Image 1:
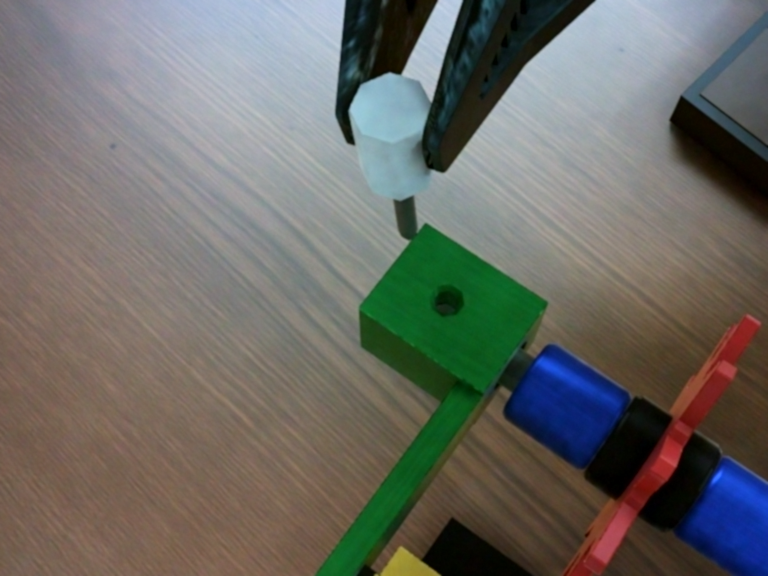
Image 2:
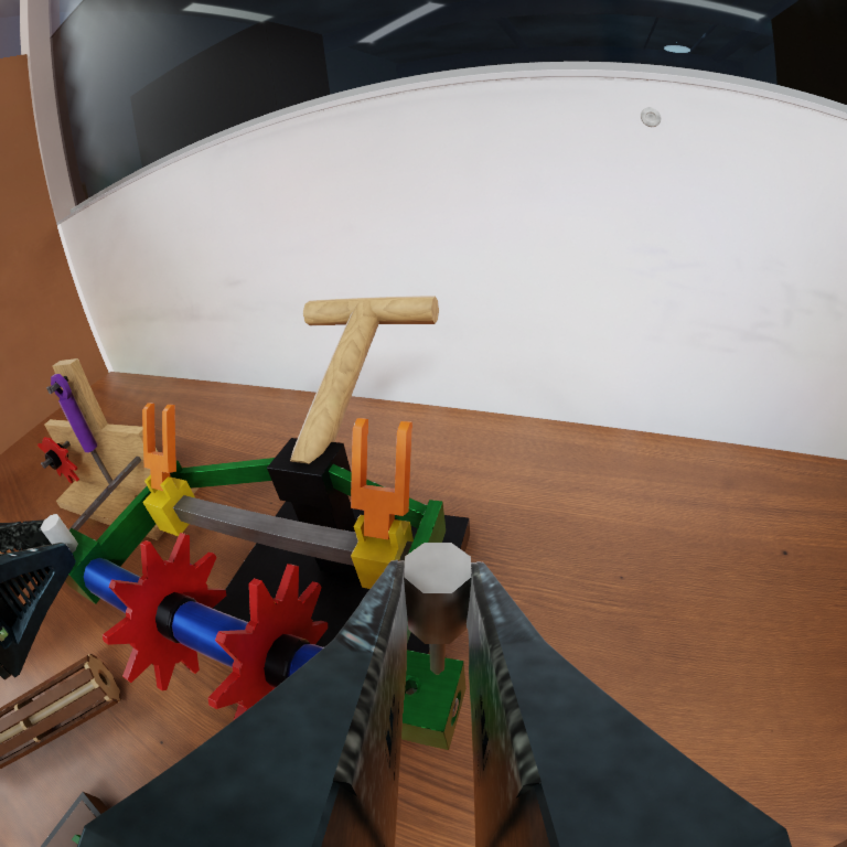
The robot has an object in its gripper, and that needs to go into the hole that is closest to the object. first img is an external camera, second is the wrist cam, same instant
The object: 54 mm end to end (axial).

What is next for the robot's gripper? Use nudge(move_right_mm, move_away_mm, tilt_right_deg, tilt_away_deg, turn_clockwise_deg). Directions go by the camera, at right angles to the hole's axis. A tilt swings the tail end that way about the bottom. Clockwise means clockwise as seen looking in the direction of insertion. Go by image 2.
nudge(-9.9, 6.5, -5, 0, 0)
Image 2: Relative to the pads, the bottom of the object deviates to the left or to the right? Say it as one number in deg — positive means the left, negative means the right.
0
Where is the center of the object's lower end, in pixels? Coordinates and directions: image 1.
x=409, y=237
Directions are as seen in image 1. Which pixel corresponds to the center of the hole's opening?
x=446, y=300
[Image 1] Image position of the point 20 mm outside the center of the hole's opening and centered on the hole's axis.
x=451, y=267
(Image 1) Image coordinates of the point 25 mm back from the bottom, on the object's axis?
x=401, y=184
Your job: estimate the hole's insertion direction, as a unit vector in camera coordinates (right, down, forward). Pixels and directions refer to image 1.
[0.00, 0.38, 0.93]
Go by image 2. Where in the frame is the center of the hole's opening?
x=409, y=685
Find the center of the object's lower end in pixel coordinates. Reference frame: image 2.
x=437, y=672
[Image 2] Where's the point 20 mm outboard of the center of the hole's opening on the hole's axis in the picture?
x=400, y=663
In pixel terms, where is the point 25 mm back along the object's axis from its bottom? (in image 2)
x=437, y=633
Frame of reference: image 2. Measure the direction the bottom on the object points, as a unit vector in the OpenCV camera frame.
[0.02, 0.84, 0.55]
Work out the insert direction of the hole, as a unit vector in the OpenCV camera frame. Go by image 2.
[0.11, 0.82, 0.56]
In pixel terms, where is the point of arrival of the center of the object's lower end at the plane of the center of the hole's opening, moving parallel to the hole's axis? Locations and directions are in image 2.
x=442, y=694
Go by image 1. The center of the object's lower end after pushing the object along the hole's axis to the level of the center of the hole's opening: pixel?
x=407, y=271
